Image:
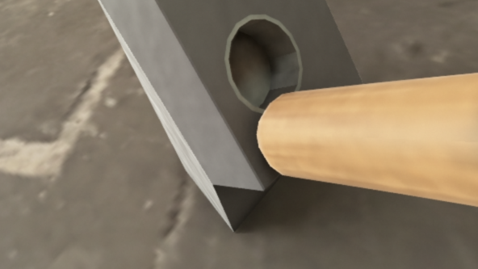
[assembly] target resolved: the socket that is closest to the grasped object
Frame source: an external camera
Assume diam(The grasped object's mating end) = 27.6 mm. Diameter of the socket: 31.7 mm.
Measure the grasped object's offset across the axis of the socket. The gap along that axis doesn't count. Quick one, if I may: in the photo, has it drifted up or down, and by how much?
Down, 25 mm
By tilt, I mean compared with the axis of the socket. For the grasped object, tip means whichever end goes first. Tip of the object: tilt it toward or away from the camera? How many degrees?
Toward, 7°
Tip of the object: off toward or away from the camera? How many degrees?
Away, 7°
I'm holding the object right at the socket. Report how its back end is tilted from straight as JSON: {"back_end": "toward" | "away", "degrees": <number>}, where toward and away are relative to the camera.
{"back_end": "toward", "degrees": 7}
